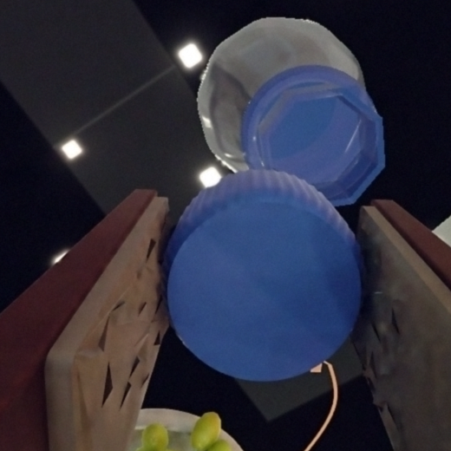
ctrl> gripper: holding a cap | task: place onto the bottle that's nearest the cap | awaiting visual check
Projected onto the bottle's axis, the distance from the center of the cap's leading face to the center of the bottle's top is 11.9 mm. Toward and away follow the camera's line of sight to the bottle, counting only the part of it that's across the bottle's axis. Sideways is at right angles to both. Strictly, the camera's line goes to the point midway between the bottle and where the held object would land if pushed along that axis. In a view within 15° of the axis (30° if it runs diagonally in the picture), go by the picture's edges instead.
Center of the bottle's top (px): [323, 151]
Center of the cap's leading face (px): [259, 252]
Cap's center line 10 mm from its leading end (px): [262, 277]
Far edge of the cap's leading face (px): [290, 324]
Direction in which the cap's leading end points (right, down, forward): [0.00, -0.20, 0.98]
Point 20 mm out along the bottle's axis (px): [351, 181]
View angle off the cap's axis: 22°
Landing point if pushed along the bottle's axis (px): [256, 226]
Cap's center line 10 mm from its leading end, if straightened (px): [262, 282]
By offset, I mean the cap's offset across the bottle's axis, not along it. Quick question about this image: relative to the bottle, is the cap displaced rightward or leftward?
It's displaced leftward.
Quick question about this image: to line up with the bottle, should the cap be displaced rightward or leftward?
It should be displaced rightward.
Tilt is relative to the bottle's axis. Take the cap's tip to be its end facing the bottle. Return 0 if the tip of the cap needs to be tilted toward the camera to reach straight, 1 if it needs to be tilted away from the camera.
0
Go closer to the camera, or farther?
Closer.
